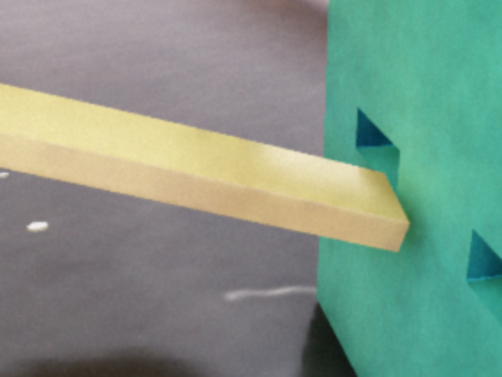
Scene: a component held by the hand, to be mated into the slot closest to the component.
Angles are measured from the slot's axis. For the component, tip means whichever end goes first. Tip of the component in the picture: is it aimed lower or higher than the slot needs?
lower
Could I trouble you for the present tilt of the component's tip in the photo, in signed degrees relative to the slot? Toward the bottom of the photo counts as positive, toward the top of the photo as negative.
+17°
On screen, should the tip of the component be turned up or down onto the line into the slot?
up
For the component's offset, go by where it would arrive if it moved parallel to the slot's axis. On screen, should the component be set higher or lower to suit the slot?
higher
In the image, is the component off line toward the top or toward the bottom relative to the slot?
Toward the bottom
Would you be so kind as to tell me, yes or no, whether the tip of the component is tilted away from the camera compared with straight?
Yes
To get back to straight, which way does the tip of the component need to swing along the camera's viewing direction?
Toward the camera
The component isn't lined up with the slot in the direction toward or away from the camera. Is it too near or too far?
Too near
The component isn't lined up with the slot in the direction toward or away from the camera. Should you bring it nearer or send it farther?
Farther
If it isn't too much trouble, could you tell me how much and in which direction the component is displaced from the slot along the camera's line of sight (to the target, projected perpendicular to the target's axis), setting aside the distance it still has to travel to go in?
6 mm toward the camera
